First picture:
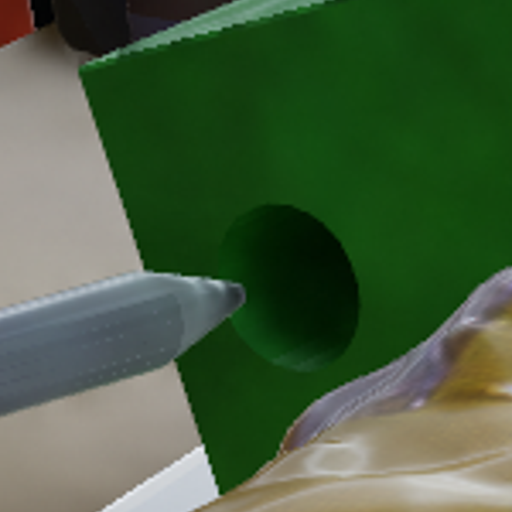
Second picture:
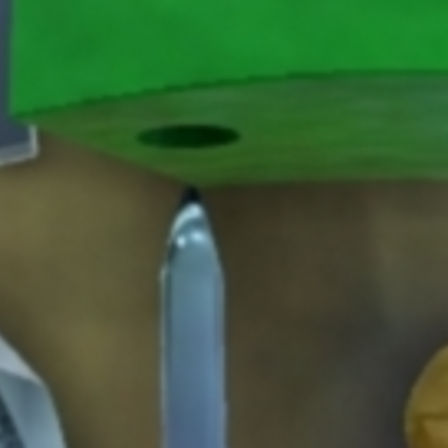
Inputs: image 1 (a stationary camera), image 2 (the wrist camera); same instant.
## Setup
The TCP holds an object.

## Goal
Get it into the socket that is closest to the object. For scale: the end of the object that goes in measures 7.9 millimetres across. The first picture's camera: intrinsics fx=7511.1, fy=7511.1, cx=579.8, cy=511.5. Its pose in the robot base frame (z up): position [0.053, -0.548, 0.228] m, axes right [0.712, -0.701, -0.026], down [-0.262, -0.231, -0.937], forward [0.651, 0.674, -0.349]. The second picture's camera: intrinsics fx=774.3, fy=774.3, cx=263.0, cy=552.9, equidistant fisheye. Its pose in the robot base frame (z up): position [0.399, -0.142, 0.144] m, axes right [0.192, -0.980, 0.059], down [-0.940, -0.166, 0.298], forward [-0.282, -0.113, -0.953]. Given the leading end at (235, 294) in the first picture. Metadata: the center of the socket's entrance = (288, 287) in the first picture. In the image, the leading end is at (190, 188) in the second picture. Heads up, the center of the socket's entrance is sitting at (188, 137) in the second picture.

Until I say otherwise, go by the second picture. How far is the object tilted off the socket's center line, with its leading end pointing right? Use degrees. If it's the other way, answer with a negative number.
0

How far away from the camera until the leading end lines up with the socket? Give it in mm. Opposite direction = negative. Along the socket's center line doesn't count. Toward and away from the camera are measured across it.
1.6

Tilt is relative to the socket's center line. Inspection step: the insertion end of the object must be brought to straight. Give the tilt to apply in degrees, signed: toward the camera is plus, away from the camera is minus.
6°

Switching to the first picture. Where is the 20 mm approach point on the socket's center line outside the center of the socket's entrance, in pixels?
(132, 361)

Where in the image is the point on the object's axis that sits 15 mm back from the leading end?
(118, 329)

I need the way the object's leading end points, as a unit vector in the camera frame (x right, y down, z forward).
[0.55, -0.20, 0.81]

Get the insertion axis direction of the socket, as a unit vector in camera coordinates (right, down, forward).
[0.56, -0.30, 0.77]

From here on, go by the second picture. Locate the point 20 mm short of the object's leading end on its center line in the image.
(193, 338)

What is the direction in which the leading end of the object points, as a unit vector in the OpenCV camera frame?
[-0.02, -0.98, -0.19]

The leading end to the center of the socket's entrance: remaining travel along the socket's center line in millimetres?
7.3 mm

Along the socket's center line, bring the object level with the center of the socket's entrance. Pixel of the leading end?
(190, 134)

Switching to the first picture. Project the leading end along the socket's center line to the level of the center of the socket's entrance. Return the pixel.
(291, 268)
